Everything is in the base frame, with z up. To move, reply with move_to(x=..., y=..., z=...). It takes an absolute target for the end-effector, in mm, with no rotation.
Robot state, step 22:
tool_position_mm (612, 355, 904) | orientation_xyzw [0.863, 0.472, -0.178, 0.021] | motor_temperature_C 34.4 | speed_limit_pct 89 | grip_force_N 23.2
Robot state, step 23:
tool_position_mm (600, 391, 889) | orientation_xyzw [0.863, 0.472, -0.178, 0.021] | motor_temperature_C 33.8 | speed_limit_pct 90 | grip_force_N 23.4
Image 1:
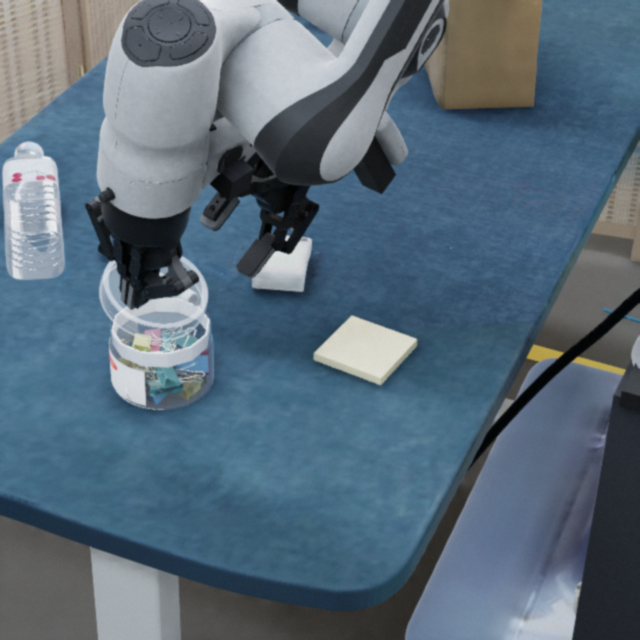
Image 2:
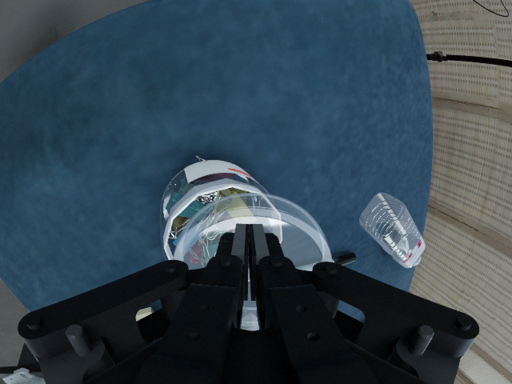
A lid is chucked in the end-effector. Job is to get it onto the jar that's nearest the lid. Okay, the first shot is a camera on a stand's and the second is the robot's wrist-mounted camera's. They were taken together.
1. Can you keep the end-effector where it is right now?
move_to(x=600, y=391, z=889)
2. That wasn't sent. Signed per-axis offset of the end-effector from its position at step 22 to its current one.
(-12, 36, -15)
